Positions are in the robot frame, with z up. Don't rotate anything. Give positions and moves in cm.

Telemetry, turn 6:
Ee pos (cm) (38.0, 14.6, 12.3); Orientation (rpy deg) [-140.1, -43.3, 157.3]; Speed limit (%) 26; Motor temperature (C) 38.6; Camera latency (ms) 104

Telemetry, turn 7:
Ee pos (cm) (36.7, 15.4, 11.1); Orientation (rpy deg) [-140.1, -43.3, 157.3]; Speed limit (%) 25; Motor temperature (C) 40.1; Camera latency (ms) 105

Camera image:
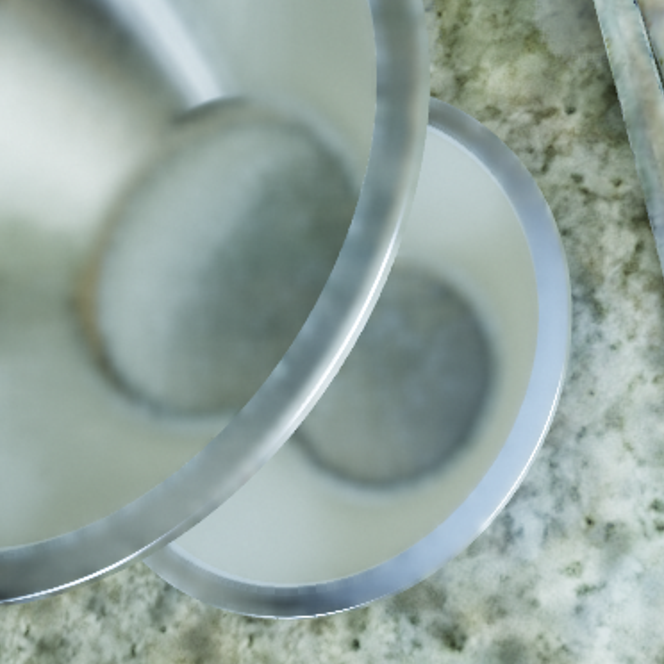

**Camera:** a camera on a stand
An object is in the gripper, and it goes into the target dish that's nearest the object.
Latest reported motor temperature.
40.1 C
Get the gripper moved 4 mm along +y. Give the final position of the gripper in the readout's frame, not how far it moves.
(36.7, 15.8, 11.1)
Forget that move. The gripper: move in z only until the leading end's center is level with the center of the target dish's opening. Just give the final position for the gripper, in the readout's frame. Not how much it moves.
(36.7, 15.4, 7.9)
